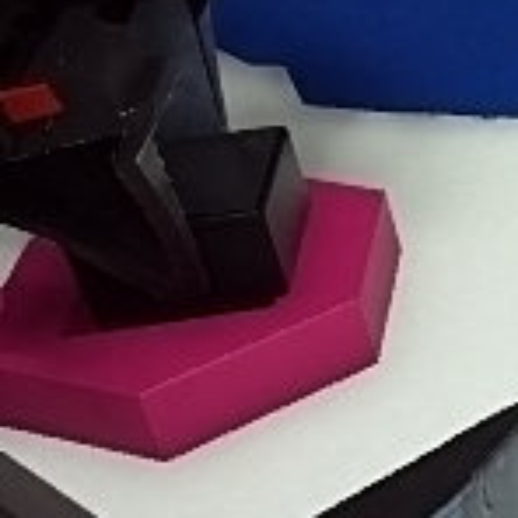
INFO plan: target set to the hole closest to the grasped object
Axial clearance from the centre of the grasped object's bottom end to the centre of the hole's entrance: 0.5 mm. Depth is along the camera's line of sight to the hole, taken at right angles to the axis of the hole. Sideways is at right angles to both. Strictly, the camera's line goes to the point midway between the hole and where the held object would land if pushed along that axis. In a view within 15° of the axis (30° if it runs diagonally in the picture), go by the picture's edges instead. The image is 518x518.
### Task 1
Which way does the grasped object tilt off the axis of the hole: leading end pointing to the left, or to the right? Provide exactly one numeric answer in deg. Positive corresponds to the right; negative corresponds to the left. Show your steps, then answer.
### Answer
Leading end at (209, 264)
30 mm back along its center line: (179, 178)
If it were straight, that would be at (178, 178)
The difference has a component of 0.4 px to the right
At about 4.09 px/mm, that's 0.4 / 4.09 = 0.1 mm
Its rear end leans asin(0.1 / 30) = 0° that way
Final answer: 0
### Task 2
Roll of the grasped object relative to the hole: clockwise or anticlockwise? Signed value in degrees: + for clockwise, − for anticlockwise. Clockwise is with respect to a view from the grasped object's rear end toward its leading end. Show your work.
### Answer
Across its leading end, its midline runs from (114, 278) to (302, 250)
Matched to the hole, that would run from (115, 277) to (301, 251)
So it's rolled about 1° anticlockwise
Final answer: -1
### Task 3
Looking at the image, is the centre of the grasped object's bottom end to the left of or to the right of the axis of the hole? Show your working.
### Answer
Leading end at (209, 264), hole at (188, 267)
Gap along the axis ≈ 0.5 mm
Pushed straight in, it lands at (210, 265)
Its miss has a component of 20.9 px to the right
Scale that way ≈ 3.96 px/mm
Offset = 20.9 / 3.96 = 5.3 mm
Final answer: right
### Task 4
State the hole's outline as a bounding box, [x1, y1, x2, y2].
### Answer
[56, 203, 305, 339]
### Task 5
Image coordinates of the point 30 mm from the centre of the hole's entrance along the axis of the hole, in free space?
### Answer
(156, 181)
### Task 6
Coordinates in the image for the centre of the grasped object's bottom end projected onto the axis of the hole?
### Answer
(188, 266)
